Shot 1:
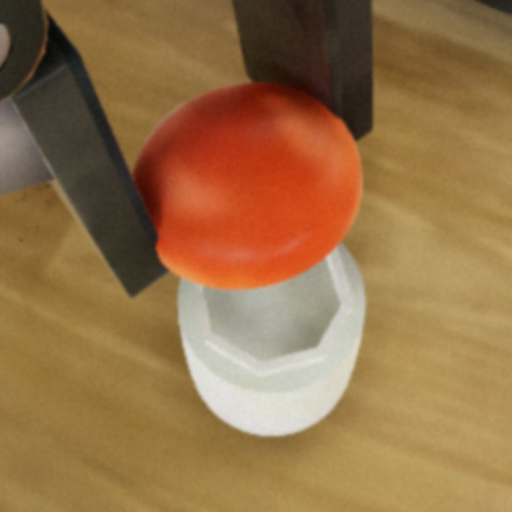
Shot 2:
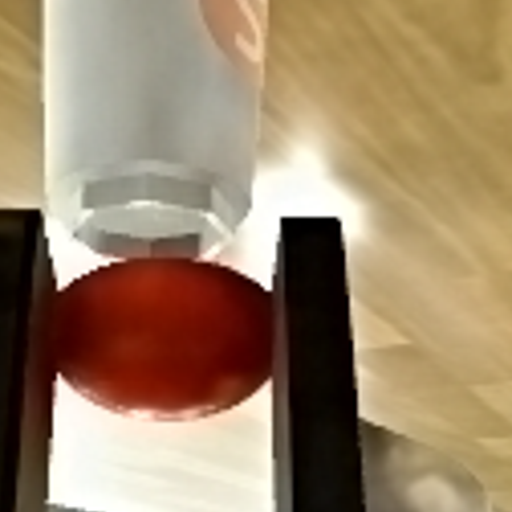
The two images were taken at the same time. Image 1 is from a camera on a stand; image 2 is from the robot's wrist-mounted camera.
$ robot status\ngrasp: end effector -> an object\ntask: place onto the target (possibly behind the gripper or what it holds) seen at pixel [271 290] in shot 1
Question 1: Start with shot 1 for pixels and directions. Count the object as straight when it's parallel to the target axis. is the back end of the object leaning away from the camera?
yes
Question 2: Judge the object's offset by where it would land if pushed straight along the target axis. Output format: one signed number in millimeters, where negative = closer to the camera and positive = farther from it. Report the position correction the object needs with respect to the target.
-9
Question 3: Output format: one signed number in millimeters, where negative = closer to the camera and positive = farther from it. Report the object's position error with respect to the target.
9
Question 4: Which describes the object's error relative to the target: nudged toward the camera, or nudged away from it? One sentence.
It's nudged away from the camera.
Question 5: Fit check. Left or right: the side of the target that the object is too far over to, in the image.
Left
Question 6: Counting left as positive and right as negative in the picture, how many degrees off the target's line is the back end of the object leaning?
8°
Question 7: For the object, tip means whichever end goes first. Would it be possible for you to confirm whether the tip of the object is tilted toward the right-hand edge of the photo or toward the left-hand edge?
It is tilted toward the right-hand edge.
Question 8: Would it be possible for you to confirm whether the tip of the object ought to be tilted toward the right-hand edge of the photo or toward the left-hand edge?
It ought to be tilted toward the left-hand edge.
